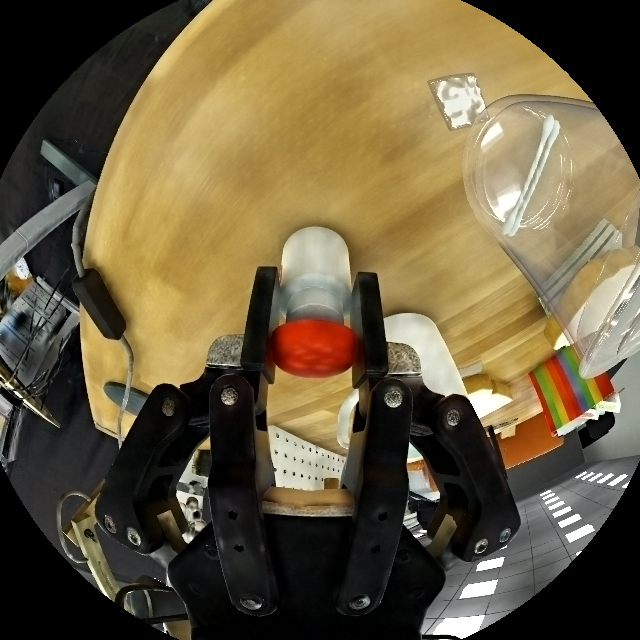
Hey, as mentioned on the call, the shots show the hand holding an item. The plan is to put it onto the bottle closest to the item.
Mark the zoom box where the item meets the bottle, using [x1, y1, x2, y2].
[260, 270, 390, 400]
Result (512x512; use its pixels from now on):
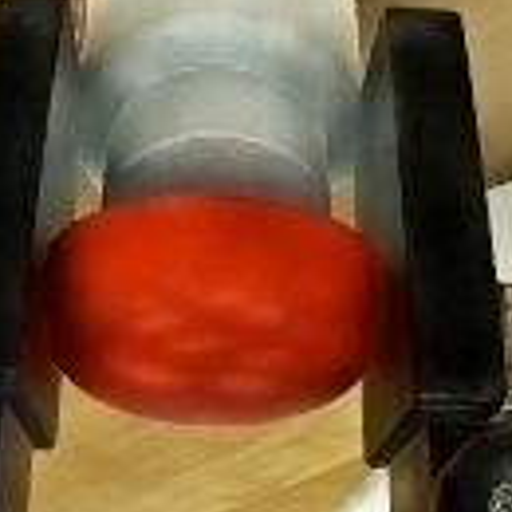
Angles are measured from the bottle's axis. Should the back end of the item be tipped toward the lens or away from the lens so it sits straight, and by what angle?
Toward the lens, 14°
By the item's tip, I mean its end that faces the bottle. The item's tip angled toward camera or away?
toward
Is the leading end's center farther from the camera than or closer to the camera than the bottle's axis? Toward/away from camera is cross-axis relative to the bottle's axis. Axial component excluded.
Closer
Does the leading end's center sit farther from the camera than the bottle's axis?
No
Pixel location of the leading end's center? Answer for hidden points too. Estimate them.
[213, 275]
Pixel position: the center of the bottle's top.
[215, 222]
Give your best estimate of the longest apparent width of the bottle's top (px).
231
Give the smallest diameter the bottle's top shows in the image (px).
153
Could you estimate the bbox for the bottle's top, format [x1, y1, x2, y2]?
[100, 138, 331, 292]
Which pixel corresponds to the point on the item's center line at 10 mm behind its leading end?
[210, 384]
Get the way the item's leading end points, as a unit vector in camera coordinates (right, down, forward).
[0.02, -0.87, 0.49]
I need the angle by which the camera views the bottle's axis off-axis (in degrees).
48
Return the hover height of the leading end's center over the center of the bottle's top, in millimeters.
8.3
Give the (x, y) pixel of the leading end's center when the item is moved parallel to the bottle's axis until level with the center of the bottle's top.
[214, 205]
